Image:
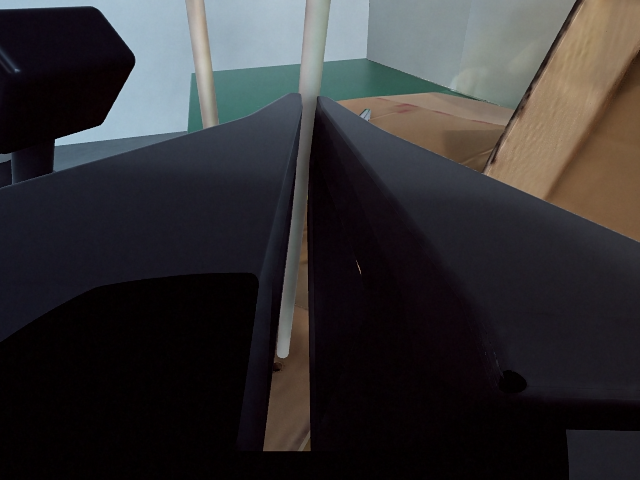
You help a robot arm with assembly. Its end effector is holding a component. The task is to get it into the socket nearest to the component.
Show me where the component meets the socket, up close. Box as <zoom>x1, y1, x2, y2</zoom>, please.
<zoom>230, 280, 330, 380</zoom>
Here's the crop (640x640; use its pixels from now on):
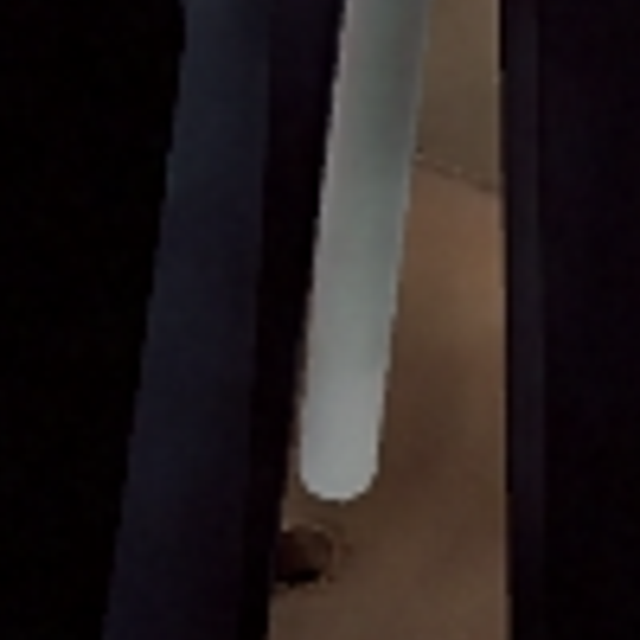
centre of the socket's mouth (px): [297, 556]
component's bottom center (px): [336, 472]
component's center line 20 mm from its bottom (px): [355, 282]
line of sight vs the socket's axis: 40.2°
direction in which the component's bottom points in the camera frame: [-0.12, 0.73, 0.67]
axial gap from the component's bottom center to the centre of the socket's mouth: 4.7 mm
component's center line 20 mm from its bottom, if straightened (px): [303, 233]
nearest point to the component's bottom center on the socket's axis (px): [289, 504]
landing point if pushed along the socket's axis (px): [343, 523]

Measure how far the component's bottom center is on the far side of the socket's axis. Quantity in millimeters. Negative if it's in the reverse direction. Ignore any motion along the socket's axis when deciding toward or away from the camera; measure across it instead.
1.8

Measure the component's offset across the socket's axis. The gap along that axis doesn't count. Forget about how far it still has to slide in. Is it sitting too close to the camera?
No

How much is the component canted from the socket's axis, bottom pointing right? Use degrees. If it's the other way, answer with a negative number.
-7.0

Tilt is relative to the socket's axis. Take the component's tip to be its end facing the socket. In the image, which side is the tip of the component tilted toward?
Left

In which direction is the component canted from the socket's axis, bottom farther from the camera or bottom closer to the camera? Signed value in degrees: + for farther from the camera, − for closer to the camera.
11.8

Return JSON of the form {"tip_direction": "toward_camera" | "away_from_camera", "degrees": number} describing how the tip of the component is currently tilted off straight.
{"tip_direction": "away_from_camera", "degrees": 11.8}
